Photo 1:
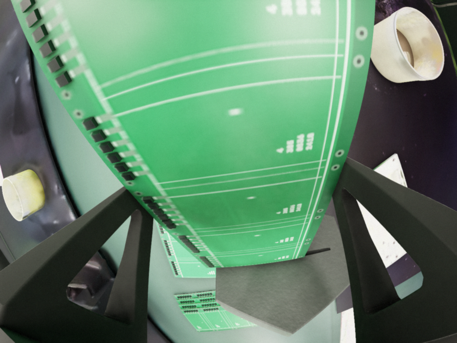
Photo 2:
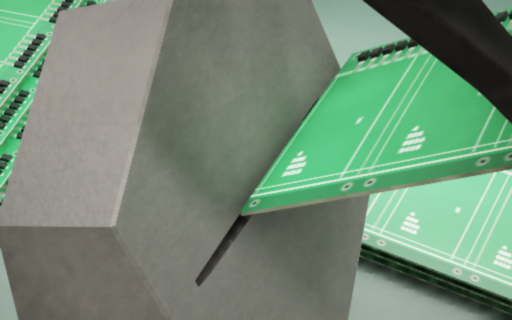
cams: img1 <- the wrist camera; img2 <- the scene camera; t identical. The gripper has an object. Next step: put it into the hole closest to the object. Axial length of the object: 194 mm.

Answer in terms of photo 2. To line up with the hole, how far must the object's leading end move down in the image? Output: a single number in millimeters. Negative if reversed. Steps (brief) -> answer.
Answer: Leading end at [301, 127], hole at [268, 184]
Gap along the axis ≈ 1.2 mm
Pushed straight in, it lands at [298, 127]
Its miss has a component of 55.3 px up in the image
Scale that way ≈ 3.41 px/mm
Offset = 55.3 / 3.41 = 16.2 mm
=> 16.2

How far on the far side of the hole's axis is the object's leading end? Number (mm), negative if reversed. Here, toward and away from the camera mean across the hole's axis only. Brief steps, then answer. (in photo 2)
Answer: Photo 2: leading end at [301, 127], hole at [268, 184]
Photo 1: leading end at [255, 263], hole at [282, 257]
Let g be the gap along the axis, d the offset away from photo 2's camera, and s the offset downward in photo 2
s ≈ -16.2 mm
In photo 2 it looks 10.3 mm out along the axis: 0.81 g + 0.59 d + 0.02 s = 10.3
In photo 1 it looks -21.4 mm across the axis (right is positive): -0.92 d + 0.39 s = -21.4
Solving: g = 1.2 mm, d = 16.4 mm
=> 16.4

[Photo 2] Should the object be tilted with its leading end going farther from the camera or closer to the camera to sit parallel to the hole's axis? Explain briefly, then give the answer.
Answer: If it were straight, the object would be seen about 56° from end-on
It's seen about 52° from end-on
Its rear end leans 56 - 52 = 4° closer to the camera, so its leading end points farther from the camera
=> closer

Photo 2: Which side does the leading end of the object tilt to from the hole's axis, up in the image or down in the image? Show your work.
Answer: Leading end at [301, 127]
50 mm back along its center line: [445, 92]
If it were straight, that would be at [455, 117]
The difference has a component of 24.3 px up in the image
At about 3.73 px/mm, that's 24.3 / 3.73 = 6.5 mm
Its rear end leans asin(6.5 / 50) = 7° that way, so its leading end points down in the image
=> down
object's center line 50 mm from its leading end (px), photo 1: [249, 243]
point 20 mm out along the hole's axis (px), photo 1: [283, 246]
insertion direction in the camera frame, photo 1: [0.17, 0.74, 0.65]
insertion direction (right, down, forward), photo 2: [-0.80, 0.03, 0.60]
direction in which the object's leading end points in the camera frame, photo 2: [-0.74, 0.16, 0.66]
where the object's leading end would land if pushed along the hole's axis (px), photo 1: [255, 264]

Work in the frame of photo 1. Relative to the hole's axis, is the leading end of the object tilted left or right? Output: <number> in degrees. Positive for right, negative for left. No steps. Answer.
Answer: 0
